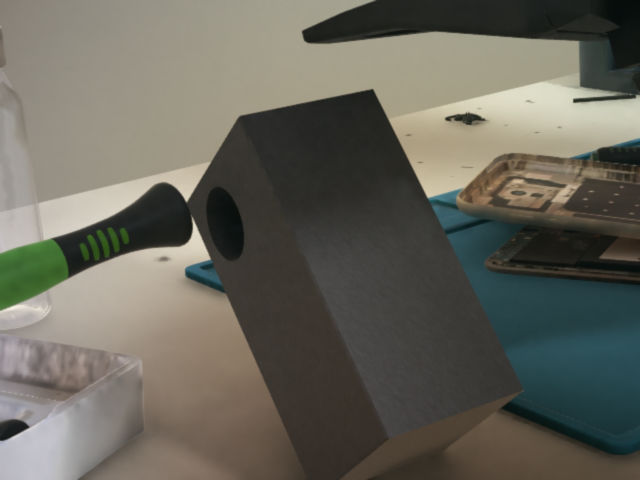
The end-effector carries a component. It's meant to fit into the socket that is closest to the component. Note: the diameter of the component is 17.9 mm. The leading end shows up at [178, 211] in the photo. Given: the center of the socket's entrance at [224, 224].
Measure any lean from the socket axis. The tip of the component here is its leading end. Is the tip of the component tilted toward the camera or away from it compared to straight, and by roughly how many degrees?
Away from the camera, 2°
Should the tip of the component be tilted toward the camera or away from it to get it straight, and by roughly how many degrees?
Toward the camera, 2°
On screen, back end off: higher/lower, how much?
Lower, 8°
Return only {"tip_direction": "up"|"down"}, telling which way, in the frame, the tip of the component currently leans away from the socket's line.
{"tip_direction": "up"}
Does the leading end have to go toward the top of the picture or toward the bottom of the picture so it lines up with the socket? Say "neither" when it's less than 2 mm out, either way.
Down
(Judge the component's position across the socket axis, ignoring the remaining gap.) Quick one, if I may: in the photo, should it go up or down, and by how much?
Down, 6.3 mm
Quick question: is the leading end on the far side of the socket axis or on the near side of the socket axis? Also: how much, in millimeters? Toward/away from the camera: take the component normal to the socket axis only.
Far side, 3.7 mm
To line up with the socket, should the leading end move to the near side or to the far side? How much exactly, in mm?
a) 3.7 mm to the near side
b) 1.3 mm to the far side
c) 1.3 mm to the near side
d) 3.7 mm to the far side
a
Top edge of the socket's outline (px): [215, 186]
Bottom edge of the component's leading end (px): [189, 241]
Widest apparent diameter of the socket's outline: 76 px
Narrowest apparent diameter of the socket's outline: 34 px
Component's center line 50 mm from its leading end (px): [11, 277]
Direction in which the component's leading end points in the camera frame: [0.78, -0.34, 0.53]
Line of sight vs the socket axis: 64°
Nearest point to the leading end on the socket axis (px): [189, 232]
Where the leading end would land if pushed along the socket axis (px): [213, 202]
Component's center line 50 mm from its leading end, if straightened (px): [0, 253]
